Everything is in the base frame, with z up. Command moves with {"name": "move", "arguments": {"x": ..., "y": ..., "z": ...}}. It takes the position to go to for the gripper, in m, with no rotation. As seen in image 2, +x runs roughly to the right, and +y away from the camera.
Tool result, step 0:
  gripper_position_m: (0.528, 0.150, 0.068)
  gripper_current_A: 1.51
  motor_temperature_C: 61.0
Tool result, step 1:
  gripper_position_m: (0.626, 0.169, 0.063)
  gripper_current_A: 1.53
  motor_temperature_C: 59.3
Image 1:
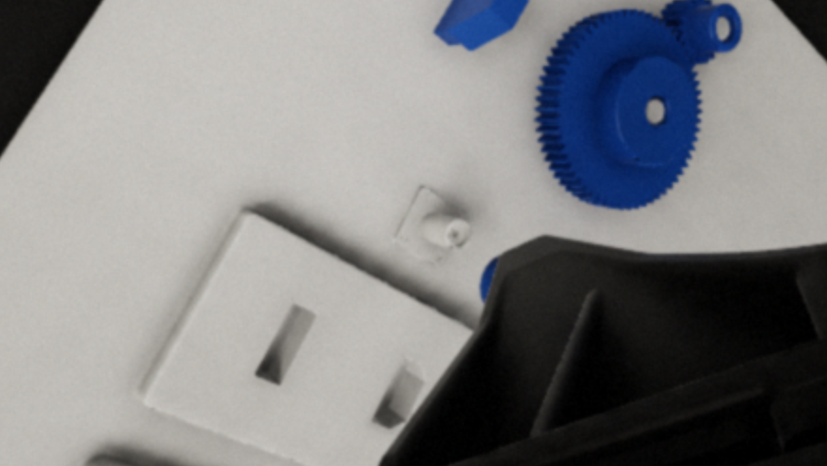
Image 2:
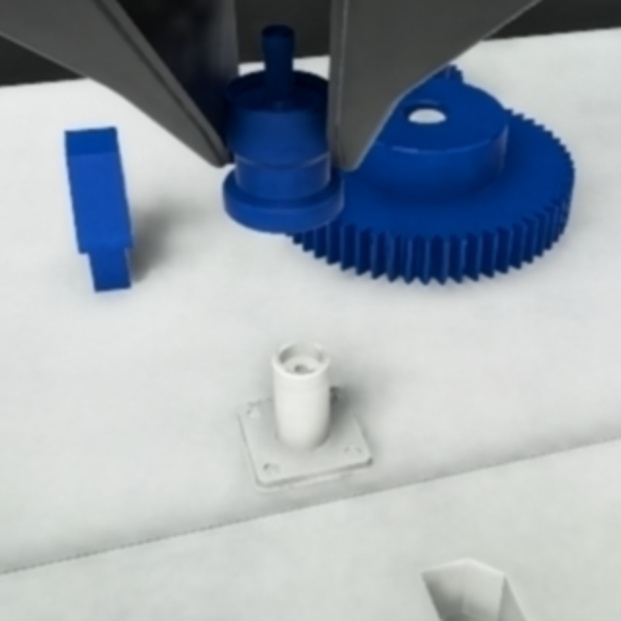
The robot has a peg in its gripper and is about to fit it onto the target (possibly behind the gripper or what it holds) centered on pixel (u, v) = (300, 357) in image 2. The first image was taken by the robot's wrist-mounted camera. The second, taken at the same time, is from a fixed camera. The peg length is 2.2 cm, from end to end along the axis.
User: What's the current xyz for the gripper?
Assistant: (0.626, 0.169, 0.063)
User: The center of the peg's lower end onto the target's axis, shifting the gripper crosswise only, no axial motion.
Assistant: {"name": "move", "arguments": {"x": 0.627, "y": 0.179, "z": 0.063}}
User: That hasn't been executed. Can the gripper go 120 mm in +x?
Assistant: {"name": "move", "arguments": {"x": 0.746, "y": 0.169, "z": 0.063}}
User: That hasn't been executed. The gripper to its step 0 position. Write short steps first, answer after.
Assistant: Now at (0.626, 0.169, 0.063)
Move by (-0.098, -0.019, 0.005)
x: 0.626 - 0.098 = 0.528
y: 0.169 - 0.019 = 0.150
z: 0.063 + 0.005 = 0.068
Answer: {"name": "move", "arguments": {"x": 0.528, "y": 0.150, "z": 0.068}}
